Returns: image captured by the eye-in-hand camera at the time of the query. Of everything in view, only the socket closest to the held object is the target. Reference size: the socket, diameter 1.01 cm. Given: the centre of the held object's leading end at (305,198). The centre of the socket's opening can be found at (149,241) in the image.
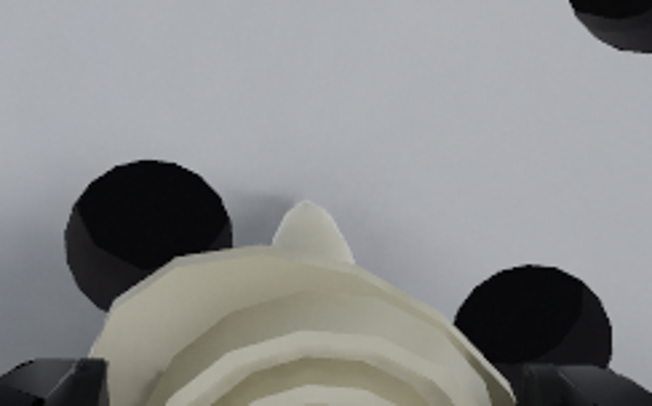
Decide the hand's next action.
Tilt the held object's tail end 5.3° toward the camera, pivoting on its leading end. Move the held object 9.5 mm left and 3.2 mm away from the camera. Then slide it straight in.
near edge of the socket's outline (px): (148,158)
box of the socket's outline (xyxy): [65, 159, 232, 323]
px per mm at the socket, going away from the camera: 16.0
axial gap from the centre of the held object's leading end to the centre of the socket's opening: 2.4 mm
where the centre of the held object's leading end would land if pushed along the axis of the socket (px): (304,188)
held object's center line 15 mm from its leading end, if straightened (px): (315,274)
